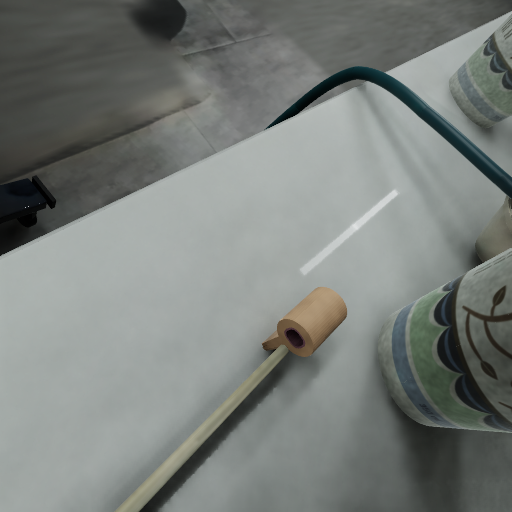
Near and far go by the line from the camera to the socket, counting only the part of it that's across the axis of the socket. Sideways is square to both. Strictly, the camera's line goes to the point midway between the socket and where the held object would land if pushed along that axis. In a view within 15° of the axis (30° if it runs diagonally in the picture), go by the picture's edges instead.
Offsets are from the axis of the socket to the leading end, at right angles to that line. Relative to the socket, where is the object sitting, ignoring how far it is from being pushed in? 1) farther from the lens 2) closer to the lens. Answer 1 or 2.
1

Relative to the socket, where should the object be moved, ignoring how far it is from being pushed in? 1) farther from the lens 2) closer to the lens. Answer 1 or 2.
2

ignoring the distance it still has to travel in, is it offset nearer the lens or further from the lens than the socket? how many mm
further from the lens, 7 mm

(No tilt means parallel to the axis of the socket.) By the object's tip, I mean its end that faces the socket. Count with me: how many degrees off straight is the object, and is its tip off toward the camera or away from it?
4 degrees, toward the camera.
